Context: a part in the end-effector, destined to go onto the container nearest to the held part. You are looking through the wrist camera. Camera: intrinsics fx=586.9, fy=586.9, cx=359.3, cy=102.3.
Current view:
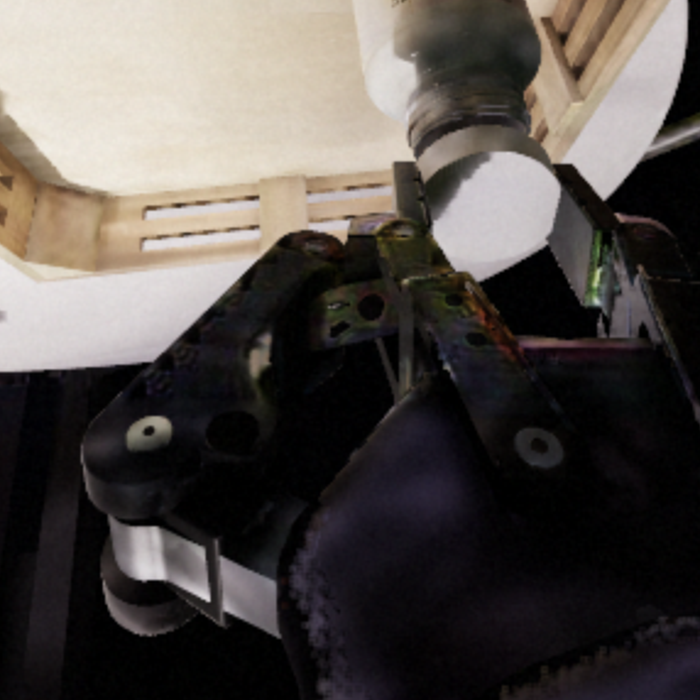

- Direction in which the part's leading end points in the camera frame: [0.01, -0.53, 0.85]
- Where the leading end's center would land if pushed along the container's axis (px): (471, 144)
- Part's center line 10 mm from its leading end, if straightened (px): (489, 216)
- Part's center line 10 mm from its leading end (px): (487, 207)
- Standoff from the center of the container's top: 12.6 mm
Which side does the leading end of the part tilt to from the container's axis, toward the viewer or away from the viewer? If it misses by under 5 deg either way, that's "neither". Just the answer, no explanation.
Away
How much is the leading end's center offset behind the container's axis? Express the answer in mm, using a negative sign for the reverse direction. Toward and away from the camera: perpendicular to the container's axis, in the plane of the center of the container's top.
0.3
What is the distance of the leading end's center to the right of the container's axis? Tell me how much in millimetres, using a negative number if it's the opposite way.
-0.1
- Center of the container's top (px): (471, 144)
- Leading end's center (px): (481, 183)
